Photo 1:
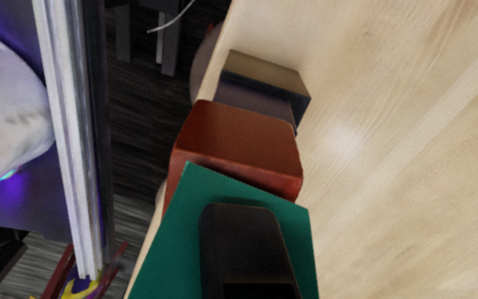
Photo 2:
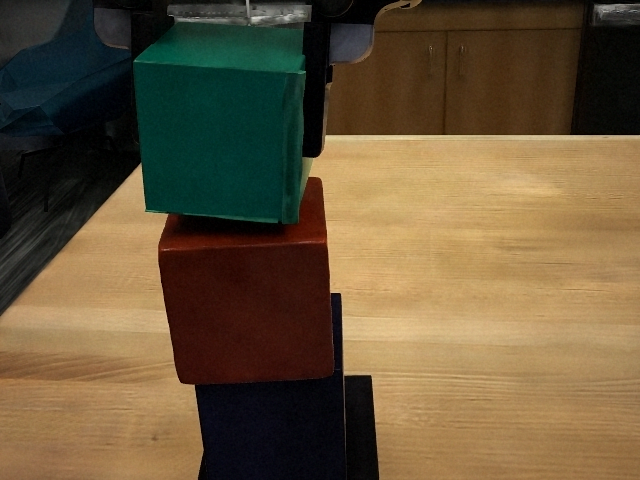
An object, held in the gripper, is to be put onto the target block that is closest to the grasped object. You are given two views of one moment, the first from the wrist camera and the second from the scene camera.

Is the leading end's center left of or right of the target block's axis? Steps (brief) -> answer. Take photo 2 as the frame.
Leading end at (235, 186), target block at (246, 208)
Gap along the axis ≈ 7.6 mm
Pushed straight on, it lands at (238, 208)
Its miss has a component of 8.0 px left
Scale that way ≈ 3.16 px/mm
Offset = 8.0 / 3.16 = 2.5 mm
Final answer: Left

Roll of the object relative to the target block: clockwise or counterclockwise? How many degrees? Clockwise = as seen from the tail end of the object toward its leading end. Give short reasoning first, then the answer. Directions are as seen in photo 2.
Across its leading end, its midline runs from (165, 181) to (307, 191)
Matched to the target block, that would run from (163, 185) to (307, 187)
So it's rolled about 8° clockwise
Final answer: Clockwise, 8°

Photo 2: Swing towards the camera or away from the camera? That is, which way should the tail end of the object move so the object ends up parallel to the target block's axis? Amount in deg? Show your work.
If it were straight, the object would be seen about 68° from end-on
It's seen about 64° from end-on
Its tail end leans 68 - 64 = 4° towards the camera, so its leading end points away from the camera
Final answer: Away, 4°

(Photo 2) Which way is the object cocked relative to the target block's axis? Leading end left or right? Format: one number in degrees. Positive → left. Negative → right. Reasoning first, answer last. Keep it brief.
Leading end at (235, 186)
30 mm back along its center line: (233, 94)
If it were straight, that would be at (226, 92)
The difference has a component of 6.6 px right
At about 3.4 px/mm, that's 6.6 / 3.4 = 1.9 mm
Its tail end leans asin(1.9 / 30) = 4° that way, so its leading end points left
Final answer: 4

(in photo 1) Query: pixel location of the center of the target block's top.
(224, 212)

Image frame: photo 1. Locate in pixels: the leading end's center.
(225, 222)

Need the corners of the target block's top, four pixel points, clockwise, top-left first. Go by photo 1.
(170, 147), (307, 180), (265, 260), (157, 238)

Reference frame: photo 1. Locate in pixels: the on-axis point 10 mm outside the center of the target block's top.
(222, 231)

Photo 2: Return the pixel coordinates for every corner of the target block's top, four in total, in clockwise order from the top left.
(178, 182), (322, 174), (328, 240), (153, 249)

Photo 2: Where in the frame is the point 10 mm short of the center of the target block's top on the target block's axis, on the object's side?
(243, 179)

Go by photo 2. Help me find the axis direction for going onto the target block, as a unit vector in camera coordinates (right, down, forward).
[0.04, 0.89, 0.45]

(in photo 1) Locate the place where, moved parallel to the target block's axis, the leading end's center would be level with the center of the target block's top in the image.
(227, 208)
